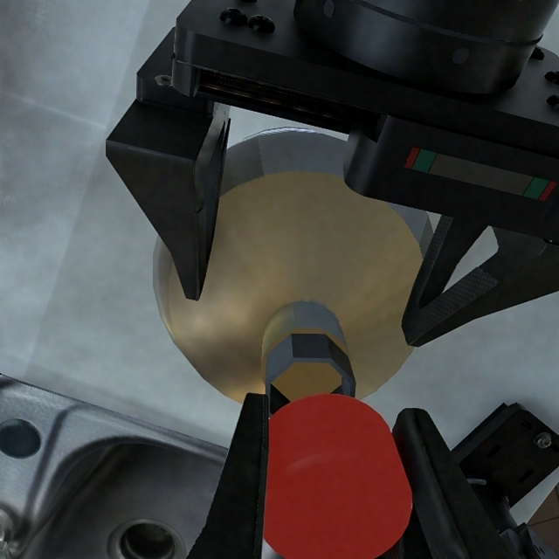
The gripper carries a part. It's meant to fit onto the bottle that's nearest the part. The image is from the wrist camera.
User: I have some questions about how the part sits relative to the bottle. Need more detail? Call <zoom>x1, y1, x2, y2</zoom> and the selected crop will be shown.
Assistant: <zoom>150, 269, 440, 559</zoom>
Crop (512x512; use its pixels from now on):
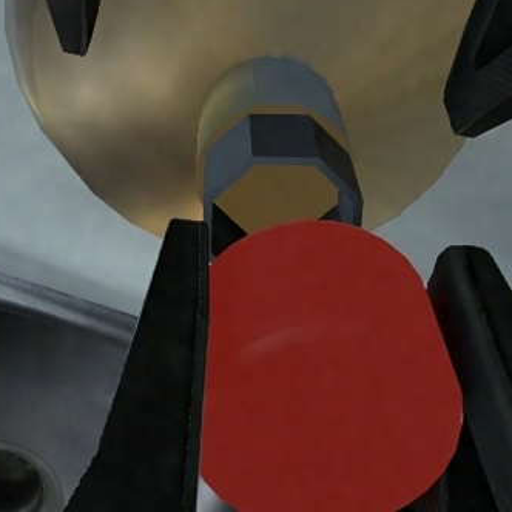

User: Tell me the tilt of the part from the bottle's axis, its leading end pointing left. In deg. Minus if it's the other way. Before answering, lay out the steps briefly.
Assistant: Leading end at x=306, y=314
20 mm back along its center line: x=325, y=436
If it were straight, that would be at x=323, y=427
The difference has a component of 0.2 px right
At about 8.98 px/mm, that's 0.2 / 8.98 = 0.0 mm
Its back end leans asin(0.0 / 20) = 0° that way
So: 0

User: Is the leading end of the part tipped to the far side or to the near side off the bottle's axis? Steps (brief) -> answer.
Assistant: If it were straight, the part would be seen about 37° from end-on
It's seen about 41° from end-on
Its back end leans 41 - 37 = 4° to the far side, so its leading end points to the near side
So: near side

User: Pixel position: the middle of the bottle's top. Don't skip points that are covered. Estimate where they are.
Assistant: x=282, y=229

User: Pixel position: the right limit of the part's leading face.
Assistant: x=425, y=299

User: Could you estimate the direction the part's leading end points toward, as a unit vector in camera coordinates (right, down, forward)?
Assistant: [-0.02, -0.37, 0.93]

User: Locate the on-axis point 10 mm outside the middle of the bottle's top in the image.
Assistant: x=286, y=265

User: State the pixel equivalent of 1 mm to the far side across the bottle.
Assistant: 5.6

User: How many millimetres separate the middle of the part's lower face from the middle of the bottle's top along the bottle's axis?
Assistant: 21.4 mm

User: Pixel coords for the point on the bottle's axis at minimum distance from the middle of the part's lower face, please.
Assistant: x=293, y=315

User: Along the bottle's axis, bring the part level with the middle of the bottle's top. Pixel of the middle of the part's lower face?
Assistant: x=293, y=228
